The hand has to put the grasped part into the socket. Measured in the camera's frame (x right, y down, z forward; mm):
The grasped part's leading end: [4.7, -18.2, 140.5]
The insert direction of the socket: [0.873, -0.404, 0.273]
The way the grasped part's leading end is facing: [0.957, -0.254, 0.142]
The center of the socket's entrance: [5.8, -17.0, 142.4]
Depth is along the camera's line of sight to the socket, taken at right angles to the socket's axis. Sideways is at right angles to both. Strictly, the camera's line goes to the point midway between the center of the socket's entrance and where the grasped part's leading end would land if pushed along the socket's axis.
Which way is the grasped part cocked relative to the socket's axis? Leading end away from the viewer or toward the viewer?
toward
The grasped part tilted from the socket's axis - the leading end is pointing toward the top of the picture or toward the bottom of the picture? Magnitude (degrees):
9° down
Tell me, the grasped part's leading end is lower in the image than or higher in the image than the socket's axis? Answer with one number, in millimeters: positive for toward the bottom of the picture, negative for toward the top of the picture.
-1.7
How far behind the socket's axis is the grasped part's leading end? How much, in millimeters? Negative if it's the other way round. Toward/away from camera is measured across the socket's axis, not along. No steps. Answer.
-1.5
